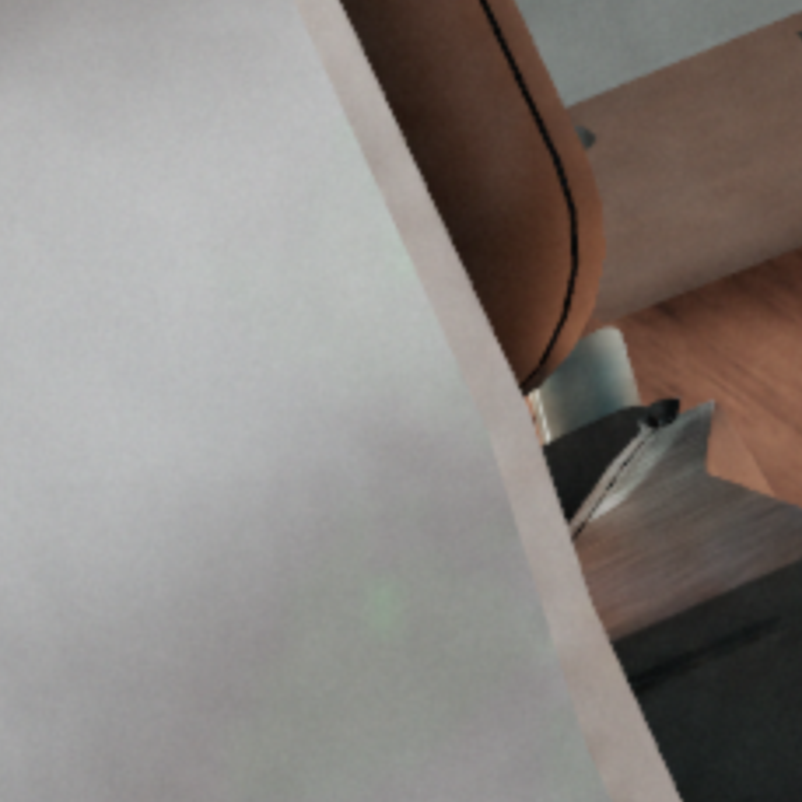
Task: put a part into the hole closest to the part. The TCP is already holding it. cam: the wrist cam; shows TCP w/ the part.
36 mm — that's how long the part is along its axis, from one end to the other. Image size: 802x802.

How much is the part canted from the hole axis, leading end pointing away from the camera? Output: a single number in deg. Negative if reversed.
12.6
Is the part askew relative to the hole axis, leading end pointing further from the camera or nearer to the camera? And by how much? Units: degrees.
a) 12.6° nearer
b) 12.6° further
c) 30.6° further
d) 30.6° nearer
b
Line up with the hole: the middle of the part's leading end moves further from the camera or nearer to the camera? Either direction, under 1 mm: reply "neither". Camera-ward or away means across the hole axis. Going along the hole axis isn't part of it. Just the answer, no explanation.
nearer
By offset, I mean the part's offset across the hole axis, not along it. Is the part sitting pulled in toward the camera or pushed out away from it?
Pushed out away from the camera, 2.3 mm.
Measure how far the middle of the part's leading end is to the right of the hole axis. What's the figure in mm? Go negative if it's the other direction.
-0.3
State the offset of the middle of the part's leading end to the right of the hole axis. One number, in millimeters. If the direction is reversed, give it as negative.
-0.3
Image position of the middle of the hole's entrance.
[523, 159]
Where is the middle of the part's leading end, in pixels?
[571, 349]
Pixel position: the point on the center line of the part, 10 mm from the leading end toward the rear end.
[602, 462]
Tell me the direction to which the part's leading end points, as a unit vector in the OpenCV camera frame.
[-0.25, -0.72, 0.65]
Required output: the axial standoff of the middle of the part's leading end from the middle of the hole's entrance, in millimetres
15.4
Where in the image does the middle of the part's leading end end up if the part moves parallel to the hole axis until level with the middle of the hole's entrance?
[522, 170]
